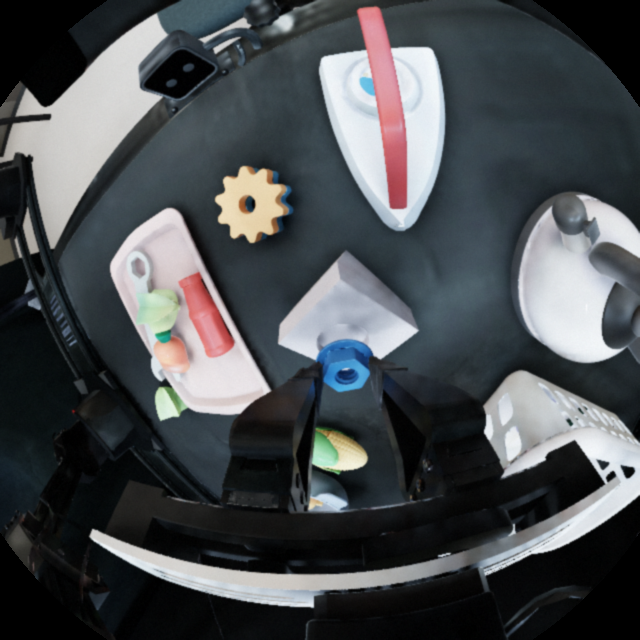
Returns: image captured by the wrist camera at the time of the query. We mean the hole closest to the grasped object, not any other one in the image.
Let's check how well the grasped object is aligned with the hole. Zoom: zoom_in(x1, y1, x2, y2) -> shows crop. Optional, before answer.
zoom_in(250, 260, 380, 390)
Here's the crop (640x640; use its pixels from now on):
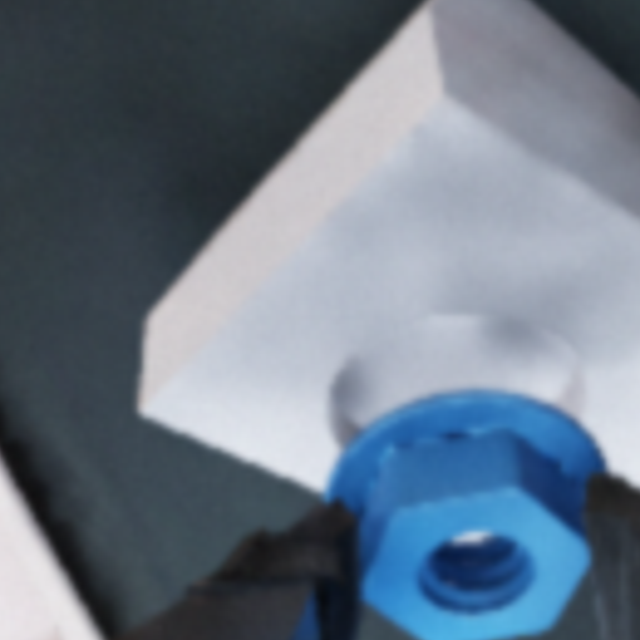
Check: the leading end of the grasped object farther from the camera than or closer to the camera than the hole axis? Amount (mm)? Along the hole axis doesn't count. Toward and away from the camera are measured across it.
8 mm closer
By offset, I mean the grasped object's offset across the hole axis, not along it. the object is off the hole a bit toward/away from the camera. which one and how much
toward, 8 mm
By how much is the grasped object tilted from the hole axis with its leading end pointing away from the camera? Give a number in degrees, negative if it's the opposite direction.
10
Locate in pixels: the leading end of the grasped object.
(467, 499)
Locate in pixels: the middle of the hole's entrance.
(457, 406)
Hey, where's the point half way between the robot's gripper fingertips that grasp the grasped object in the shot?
(464, 508)
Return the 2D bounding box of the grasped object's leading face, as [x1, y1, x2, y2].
[323, 386, 609, 596]
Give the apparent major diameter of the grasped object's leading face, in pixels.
288
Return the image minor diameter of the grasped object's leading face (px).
207
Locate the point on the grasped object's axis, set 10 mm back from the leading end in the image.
(474, 559)
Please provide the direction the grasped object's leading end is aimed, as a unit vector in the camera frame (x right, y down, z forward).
[-0.01, -0.56, 0.83]
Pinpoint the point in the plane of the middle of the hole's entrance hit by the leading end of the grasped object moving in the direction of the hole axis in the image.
(449, 367)
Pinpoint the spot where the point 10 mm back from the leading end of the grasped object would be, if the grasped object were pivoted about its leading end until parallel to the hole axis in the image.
(476, 568)
